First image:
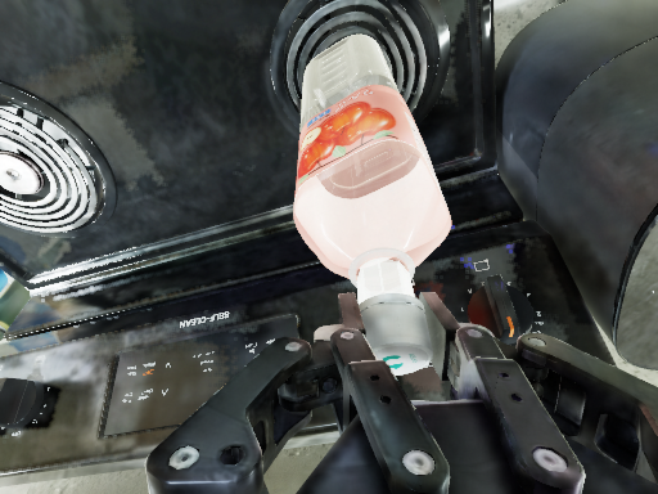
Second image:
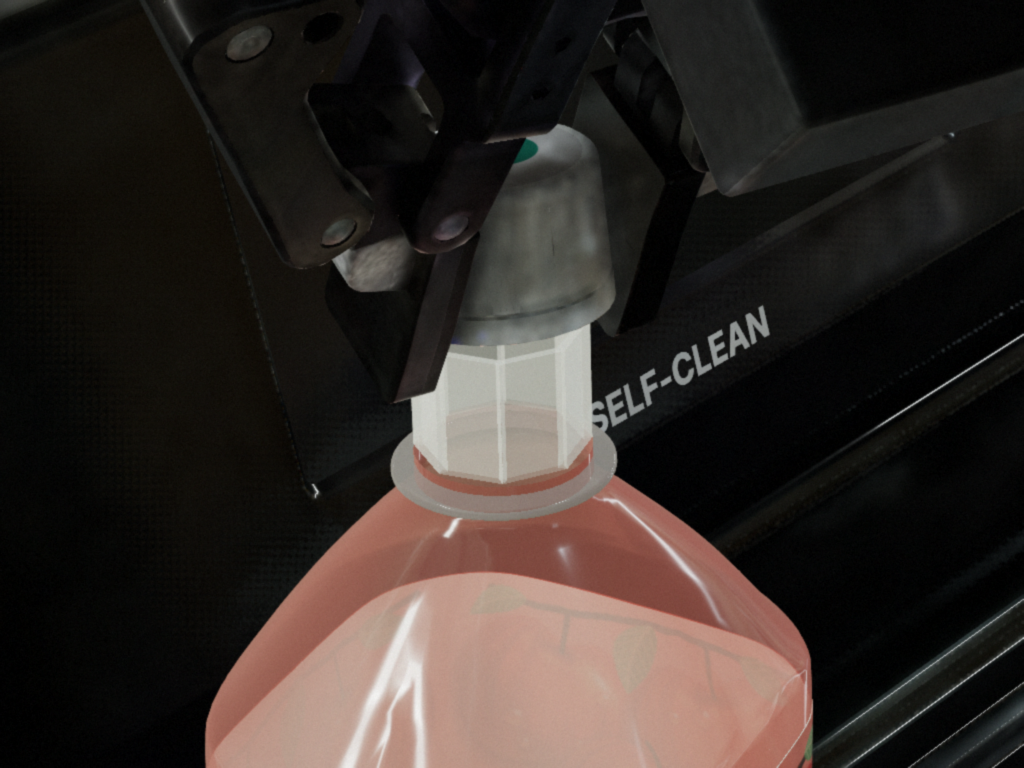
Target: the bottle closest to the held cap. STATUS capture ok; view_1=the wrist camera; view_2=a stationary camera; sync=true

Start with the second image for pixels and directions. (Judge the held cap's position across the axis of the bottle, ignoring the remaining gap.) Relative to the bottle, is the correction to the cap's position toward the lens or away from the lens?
Away from the lens
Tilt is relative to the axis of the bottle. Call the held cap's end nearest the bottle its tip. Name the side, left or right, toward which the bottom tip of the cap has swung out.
right
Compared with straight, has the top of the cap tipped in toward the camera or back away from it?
It has tipped 3 degrees back away from the camera.
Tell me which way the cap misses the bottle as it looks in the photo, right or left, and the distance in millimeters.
Right, 1.1 millimeters
